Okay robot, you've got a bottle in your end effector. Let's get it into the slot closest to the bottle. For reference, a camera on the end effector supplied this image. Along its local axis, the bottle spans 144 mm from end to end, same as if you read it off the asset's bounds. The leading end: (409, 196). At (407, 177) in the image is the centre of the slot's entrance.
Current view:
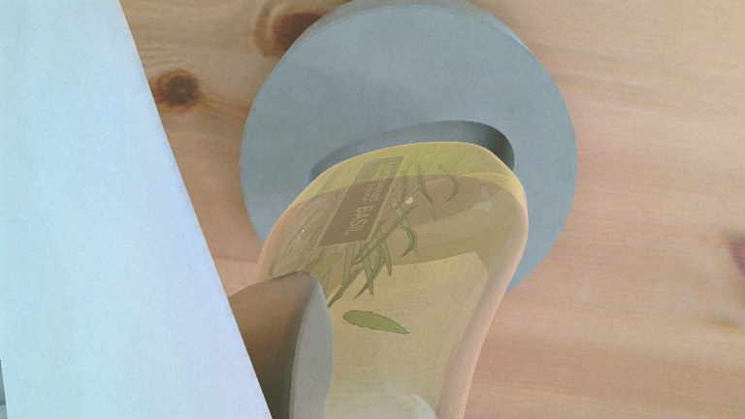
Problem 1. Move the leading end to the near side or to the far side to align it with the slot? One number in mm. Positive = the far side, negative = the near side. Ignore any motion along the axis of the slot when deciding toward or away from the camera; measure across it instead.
4.5

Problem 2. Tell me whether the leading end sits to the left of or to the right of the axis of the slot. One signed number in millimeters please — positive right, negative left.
0.8

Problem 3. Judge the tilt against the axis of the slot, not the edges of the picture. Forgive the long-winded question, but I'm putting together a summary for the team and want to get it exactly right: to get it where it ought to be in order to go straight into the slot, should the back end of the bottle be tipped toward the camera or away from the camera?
Toward

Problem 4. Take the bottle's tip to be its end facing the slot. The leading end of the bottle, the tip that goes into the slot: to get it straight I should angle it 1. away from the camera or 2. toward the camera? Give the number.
1

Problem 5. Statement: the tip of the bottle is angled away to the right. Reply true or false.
true

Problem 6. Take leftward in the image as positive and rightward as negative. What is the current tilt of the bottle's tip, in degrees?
-10°

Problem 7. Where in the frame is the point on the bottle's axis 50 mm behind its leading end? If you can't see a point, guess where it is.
(377, 274)

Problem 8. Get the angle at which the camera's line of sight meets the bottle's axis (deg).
26 degrees

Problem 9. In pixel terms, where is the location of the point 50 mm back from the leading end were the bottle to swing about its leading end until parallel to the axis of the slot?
(411, 267)

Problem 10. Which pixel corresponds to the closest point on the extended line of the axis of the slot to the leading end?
(407, 209)

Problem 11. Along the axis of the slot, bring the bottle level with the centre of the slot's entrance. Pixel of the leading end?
(409, 166)
